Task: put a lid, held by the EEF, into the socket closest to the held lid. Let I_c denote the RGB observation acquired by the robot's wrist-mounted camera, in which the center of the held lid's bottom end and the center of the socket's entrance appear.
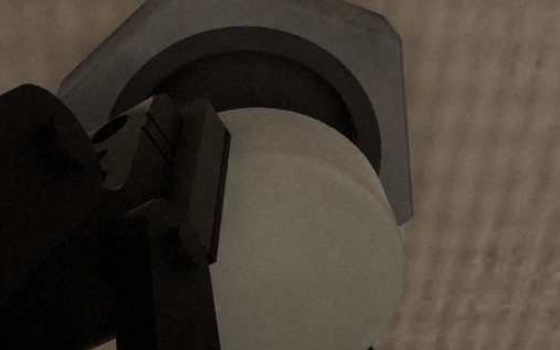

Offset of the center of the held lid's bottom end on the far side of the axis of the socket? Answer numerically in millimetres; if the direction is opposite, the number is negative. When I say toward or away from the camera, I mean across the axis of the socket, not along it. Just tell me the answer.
-2

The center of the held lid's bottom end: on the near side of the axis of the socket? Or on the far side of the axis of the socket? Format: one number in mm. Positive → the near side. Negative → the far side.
2

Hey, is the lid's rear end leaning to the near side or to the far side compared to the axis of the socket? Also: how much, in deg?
1° to the far side

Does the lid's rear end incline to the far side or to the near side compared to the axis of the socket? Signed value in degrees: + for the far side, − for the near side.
1
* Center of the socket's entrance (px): (243,166)
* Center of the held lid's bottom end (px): (254,230)
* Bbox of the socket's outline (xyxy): [123, 49, 359, 265]
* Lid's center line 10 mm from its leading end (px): (257,260)
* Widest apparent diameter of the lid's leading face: 266 px
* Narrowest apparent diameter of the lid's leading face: 225 px
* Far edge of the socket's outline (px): (256,264)
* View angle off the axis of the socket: 26°
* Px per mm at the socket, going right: 4.4
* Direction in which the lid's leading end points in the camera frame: [-0.05, -0.57, 0.82]
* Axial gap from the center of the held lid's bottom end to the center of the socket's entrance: 31 mm
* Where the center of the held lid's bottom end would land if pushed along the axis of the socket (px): (244,159)
